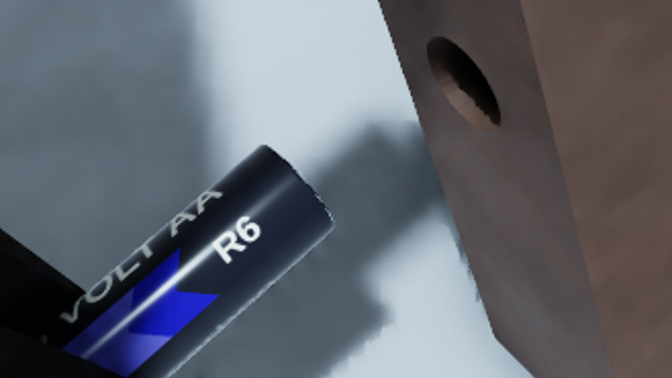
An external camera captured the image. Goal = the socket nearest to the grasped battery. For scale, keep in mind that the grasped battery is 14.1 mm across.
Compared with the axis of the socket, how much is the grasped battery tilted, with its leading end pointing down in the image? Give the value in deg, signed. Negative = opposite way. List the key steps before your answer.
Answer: Leading end at [299, 183]
30 mm back along its center line: [116, 343]
If it were straight, that would be at [94, 310]
The difference has a component of 40.4 px down in the image
At about 8.42 px/mm, that's 40.4 / 8.42 = 4.8 mm
Its rear end leans asin(4.8 / 30) = 9° that way, so its leading end points up in the image
Answer: -9

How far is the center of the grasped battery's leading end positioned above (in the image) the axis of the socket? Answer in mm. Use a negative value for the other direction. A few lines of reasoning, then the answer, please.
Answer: Leading end at [299, 183], socket at [462, 84]
Gap along the axis ≈ 25.7 mm
Pushed straight in, it lands at [460, 84]
Its miss has a component of 0.9 px up in the image
Scale that way ≈ 7.64 px/mm
Offset = 0.9 / 7.64 = 0.1 mm
Answer: +0.1
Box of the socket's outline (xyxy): [427, 36, 500, 132]
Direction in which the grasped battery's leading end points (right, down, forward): [0.76, -0.62, 0.18]
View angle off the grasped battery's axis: 81°
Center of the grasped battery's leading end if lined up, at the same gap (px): [300, 184]
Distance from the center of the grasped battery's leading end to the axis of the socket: 0.3 mm
